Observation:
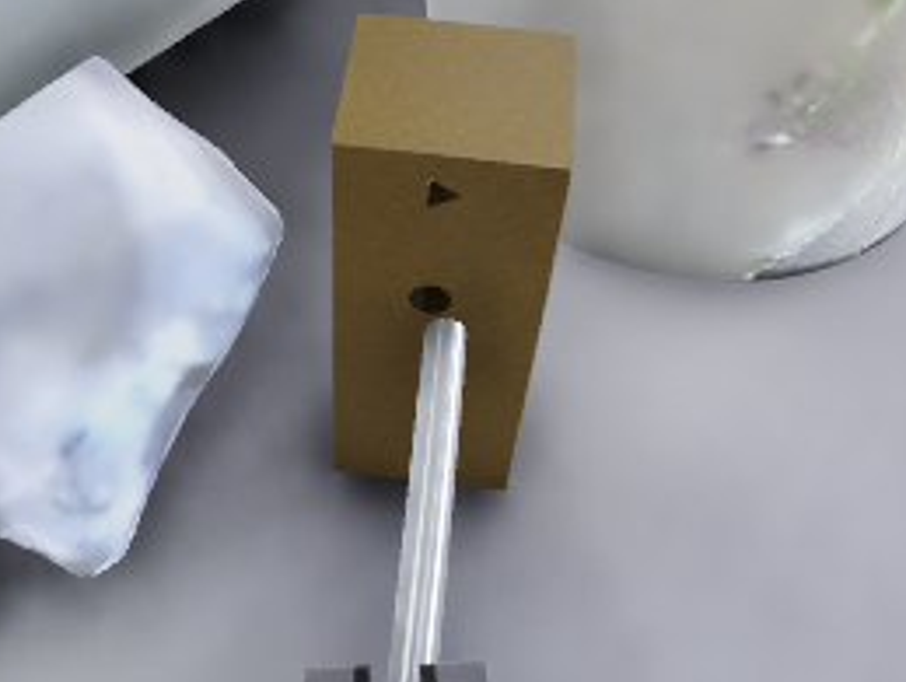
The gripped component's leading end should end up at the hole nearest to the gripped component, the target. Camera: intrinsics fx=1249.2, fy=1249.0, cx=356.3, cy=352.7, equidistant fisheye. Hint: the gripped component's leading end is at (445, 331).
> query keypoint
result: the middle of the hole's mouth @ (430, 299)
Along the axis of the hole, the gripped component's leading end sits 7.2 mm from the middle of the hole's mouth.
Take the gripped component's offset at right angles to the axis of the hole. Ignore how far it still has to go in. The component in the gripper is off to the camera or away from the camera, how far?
To the camera, 2.1 mm.
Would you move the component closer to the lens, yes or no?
No
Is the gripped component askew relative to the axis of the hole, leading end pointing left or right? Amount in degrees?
Left, 1 degree
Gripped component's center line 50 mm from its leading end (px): (413, 660)
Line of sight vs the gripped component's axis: 52 degrees
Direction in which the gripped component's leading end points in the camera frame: [0.11, -0.79, 0.60]
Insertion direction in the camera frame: [0.13, -0.79, 0.60]
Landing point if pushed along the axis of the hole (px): (450, 292)
